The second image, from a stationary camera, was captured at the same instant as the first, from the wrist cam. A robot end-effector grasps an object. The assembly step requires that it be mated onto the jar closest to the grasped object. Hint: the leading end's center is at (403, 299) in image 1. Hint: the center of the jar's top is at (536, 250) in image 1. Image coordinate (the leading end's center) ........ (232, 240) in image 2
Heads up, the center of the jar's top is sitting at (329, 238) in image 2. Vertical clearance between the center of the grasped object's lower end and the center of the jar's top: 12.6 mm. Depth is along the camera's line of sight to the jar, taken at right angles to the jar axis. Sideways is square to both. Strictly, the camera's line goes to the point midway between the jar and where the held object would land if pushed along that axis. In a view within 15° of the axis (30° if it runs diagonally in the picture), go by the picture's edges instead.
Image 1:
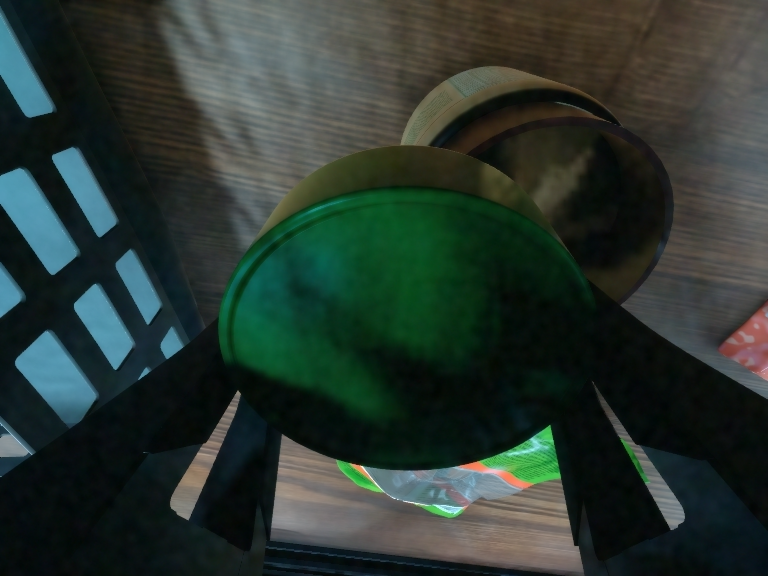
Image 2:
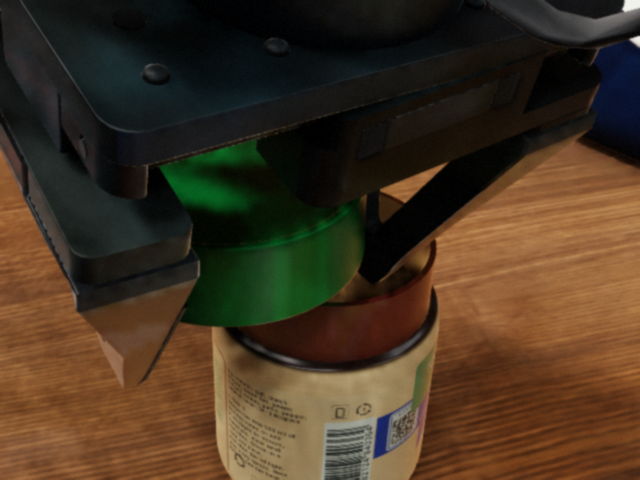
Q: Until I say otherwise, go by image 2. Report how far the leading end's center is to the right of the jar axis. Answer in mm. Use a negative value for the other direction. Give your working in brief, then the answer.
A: Leading end at (232, 240), jar at (329, 238)
Gap along the axis ≈ 12.6 mm
Pushed straight on, it lands at (233, 280)
Its miss has a component of 95.2 px to the left
Scale that way ≈ 3.76 px/mm
Offset = 95.2 / 3.76 = 25.3 mm
So: -25.3

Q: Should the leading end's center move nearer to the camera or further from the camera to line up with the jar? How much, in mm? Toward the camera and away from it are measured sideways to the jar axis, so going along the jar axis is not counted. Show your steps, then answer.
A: Image 2: leading end at (232, 240), jar at (329, 238)
Image 1: leading end at (403, 299), jar at (536, 250)
Let g be the gap along the axis, d the offset away from image 2's camera, and s the offset to the right in image 2
s ≈ -25.4 mm
In image 2 it looks -2.0 mm out along the axis: 0.82 g + 0.57 d + 0.04 s = -2.0
In image 1 it looks -28.6 mm across the axis (right is positive): 0.91 d + 0.41 s = -28.6
Solving: g = 12.7 mm, d = -20.0 mm
So: Further, 20.0 mm
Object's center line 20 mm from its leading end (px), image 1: (403, 364)
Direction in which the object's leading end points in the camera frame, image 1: [0.05, -0.56, 0.83]
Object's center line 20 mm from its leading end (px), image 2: (229, 171)
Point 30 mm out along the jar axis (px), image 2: (334, 142)
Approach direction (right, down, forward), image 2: [-0.04, 0.82, 0.58]
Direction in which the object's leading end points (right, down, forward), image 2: [-0.03, 0.81, 0.58]
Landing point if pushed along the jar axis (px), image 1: (403, 269)
